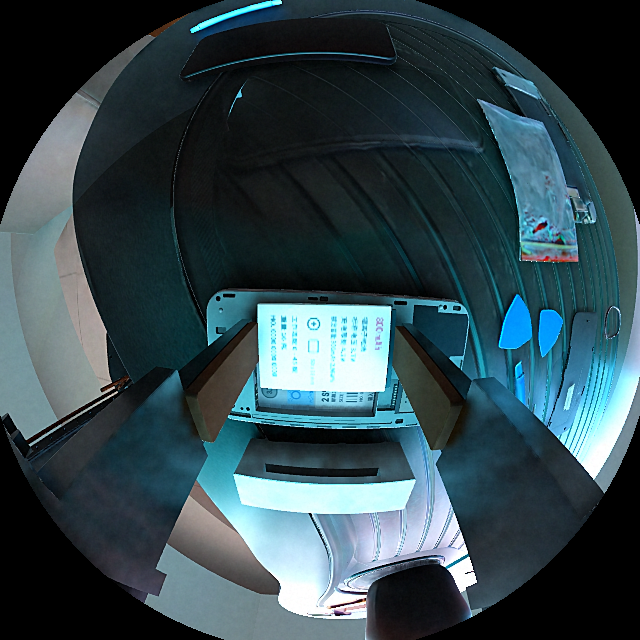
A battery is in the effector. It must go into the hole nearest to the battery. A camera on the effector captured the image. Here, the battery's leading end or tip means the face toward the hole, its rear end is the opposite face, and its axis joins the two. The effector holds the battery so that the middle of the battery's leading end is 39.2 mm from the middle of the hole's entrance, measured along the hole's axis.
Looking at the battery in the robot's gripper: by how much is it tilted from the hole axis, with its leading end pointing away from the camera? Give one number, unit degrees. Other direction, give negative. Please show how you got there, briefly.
If it were straight, the battery would be seen about 64° from end-on
It's seen about 66° from end-on
Its rear end leans 66 - 64 = 2° away from the camera, so its leading end points toward the camera
Final answer: -2
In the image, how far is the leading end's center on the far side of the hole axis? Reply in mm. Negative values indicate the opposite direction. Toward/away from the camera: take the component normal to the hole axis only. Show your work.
Leading end at [324, 389], hole at [321, 472]
Gap along the axis ≈ 39.2 mm
Pushed straight in, it lands at [321, 461]
Its miss has a component of 10.9 px away from the camera
Scale that way ≈ 1.46 px/mm
Offset = 10.9 / 1.46 = 7.5 mm
Final answer: 7.5
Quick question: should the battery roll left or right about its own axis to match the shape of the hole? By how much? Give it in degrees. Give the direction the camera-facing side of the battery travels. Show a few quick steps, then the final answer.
Across its leading end, its midline runs from [261, 385] to [387, 389]
Matched to the hole, that would run from [261, 386] to [387, 388]
So it's rolled about 1° left
Final answer: Right, 1 deg
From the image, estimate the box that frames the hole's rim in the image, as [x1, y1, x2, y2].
[262, 463, 380, 475]
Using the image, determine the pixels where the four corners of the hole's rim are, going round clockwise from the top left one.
[265, 463], [378, 467], [380, 475], [262, 471]
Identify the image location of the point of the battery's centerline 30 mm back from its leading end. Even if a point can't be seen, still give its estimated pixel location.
[326, 312]
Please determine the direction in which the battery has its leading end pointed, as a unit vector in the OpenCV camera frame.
[-0.02, 0.99, 0.13]
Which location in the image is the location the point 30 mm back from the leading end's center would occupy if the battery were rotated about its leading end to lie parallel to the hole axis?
[327, 312]
